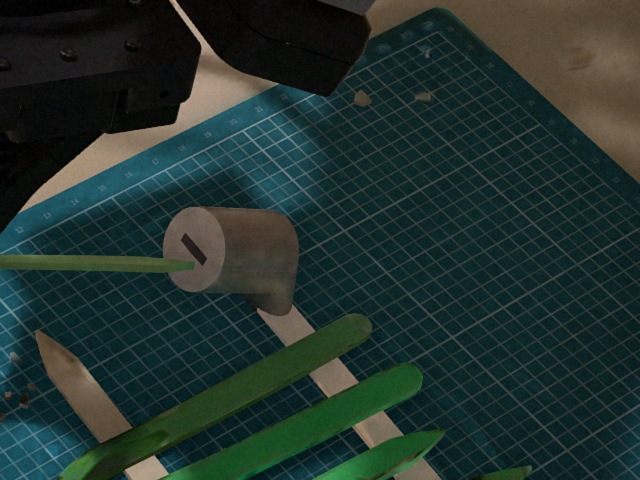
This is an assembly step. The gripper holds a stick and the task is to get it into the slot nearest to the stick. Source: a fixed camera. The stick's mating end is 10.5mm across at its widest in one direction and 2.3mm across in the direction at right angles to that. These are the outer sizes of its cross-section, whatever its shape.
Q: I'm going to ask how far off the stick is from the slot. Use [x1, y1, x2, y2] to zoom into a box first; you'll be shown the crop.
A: [80, 200, 250, 370]
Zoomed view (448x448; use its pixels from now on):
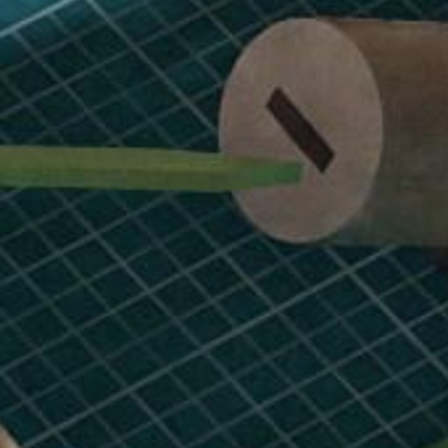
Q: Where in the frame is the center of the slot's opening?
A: [299, 130]
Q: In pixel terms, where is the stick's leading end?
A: [299, 171]
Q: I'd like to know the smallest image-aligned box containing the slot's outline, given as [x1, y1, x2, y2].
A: [263, 84, 335, 175]
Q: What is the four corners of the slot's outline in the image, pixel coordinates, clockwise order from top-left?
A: [277, 84], [335, 154], [322, 175], [263, 106]
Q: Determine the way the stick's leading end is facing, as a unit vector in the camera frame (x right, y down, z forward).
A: [0.77, 0.01, 0.63]
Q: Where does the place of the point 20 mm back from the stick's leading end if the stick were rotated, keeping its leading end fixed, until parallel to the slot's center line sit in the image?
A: [167, 168]
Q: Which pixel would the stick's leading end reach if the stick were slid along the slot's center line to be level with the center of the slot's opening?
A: [311, 172]
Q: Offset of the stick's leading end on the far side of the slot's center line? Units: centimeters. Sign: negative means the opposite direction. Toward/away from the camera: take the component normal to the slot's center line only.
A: -0.19
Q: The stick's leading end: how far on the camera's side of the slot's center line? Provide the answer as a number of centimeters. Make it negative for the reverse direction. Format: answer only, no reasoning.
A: 0.19
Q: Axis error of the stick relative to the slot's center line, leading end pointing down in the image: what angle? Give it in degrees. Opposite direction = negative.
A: -0.6
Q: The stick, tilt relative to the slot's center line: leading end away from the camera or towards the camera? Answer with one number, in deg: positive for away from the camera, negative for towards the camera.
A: -10.6
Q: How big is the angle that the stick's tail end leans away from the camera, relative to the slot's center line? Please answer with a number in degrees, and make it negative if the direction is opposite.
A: 10.6
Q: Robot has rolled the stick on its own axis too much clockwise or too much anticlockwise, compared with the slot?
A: anticlockwise
